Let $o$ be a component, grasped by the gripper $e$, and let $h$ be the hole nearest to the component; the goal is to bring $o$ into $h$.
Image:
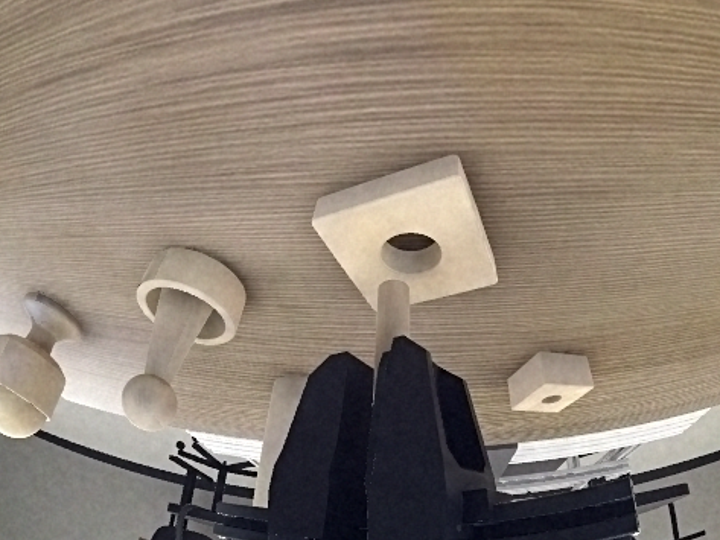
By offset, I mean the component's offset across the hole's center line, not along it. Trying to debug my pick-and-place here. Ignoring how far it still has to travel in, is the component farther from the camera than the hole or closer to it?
Farther
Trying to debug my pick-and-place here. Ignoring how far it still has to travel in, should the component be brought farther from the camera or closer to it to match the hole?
Closer
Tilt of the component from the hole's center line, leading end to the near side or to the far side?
near side
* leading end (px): (393, 287)
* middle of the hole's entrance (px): (410, 255)
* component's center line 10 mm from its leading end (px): (393, 317)
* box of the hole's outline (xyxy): [380, 234, 441, 275]
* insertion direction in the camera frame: [0.01, -0.65, 0.76]
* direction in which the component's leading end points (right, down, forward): [0.00, -0.70, 0.72]
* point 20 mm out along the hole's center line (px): (410, 312)
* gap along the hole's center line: 0.82 cm
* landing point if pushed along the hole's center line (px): (394, 266)
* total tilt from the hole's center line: 4 degrees
